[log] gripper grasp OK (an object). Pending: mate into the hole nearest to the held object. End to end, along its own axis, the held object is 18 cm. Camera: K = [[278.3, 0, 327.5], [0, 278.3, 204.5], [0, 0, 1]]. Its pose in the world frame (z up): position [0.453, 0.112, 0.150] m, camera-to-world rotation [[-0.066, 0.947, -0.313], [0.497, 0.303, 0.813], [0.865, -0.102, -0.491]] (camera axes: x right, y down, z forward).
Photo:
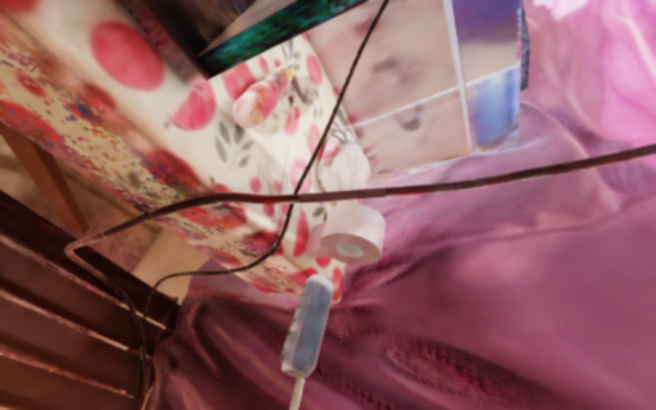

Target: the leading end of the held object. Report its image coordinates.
[321, 280]
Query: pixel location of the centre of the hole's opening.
[349, 250]
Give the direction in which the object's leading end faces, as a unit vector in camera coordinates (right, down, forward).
[0.21, -0.66, 0.72]
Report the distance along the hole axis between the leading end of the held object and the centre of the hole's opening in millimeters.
34 mm
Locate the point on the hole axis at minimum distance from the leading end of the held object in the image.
[340, 288]
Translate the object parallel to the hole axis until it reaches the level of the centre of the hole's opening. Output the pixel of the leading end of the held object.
[332, 242]
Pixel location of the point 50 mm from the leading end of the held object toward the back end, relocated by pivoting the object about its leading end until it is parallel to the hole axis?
[301, 353]
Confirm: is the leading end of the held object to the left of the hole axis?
yes
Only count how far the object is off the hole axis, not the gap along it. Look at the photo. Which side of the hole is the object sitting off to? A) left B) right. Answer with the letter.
A
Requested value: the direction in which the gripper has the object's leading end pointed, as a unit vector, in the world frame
[-0.87, 0.49, -0.10]
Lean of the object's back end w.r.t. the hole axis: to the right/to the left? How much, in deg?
right, 0.7°
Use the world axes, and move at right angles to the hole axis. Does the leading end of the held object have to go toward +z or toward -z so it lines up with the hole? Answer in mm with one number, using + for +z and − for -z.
10
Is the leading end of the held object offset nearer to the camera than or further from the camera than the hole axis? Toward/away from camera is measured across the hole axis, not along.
nearer
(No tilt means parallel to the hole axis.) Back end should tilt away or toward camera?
away
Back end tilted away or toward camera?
toward
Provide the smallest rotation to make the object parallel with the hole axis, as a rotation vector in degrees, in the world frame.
[2, 5, 8]
